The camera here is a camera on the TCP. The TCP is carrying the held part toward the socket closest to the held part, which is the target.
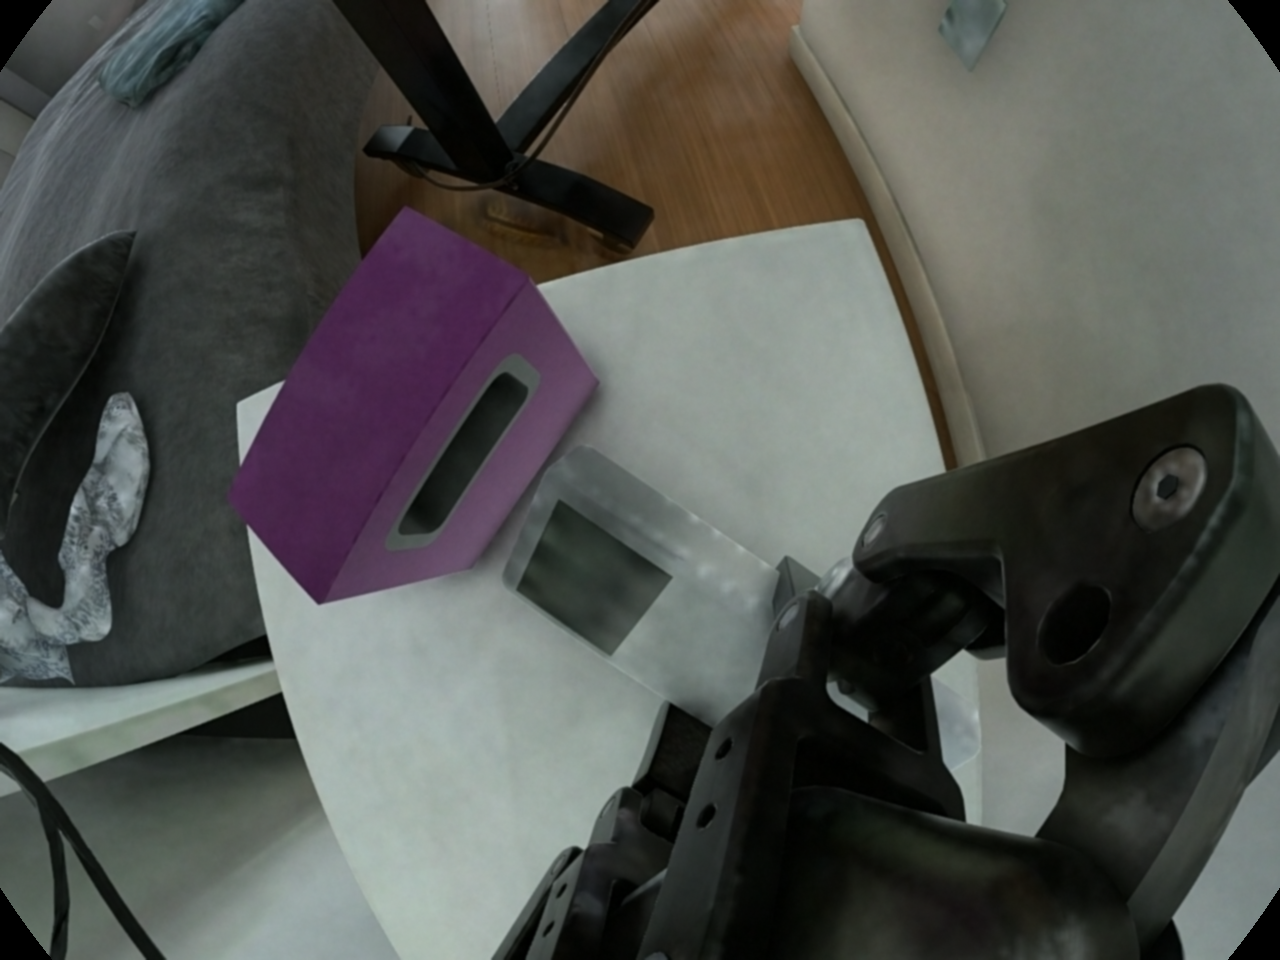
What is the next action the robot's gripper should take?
Turn the held part 33.2° clockwise, as seen from its back end. Then slide it straight in.
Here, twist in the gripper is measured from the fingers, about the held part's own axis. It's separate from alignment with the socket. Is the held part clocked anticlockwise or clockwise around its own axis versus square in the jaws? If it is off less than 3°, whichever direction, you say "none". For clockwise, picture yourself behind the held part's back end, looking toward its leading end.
Anticlockwise
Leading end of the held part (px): [534, 514]
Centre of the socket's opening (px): [464, 458]
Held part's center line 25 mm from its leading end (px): [621, 574]
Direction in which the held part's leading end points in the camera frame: [-0.83, -0.56, 0.09]
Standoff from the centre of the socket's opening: 23.2 mm
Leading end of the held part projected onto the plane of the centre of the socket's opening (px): [463, 459]
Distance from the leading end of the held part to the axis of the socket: 0.5 mm
